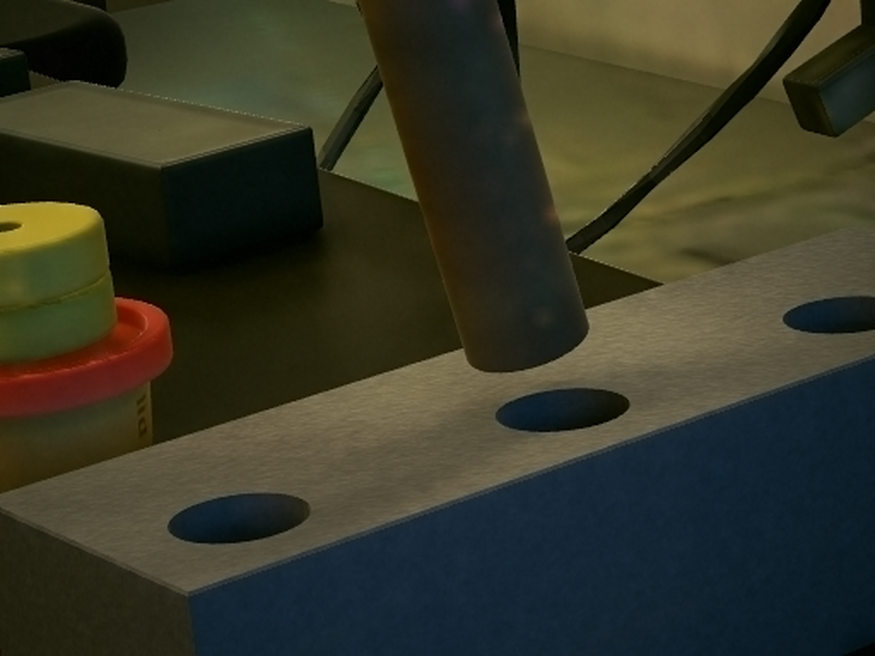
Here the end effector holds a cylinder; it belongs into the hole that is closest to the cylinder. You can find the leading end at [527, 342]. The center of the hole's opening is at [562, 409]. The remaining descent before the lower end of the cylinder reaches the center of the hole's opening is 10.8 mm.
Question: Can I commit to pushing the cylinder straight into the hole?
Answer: No. Swing the cylinder's top 10° to the right and 8° further from the camera, pivoting on its leading end. Move the cylinder 4.8 mm to the right and 6.0 mm nearer to the camera. Then push it straight in.
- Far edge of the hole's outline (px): [560, 389]
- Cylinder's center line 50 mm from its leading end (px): [450, 79]
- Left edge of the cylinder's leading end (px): [466, 358]
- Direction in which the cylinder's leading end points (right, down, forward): [0.27, 0.88, 0.40]
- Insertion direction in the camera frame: [0.10, 0.95, 0.28]
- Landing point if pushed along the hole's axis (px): [533, 401]
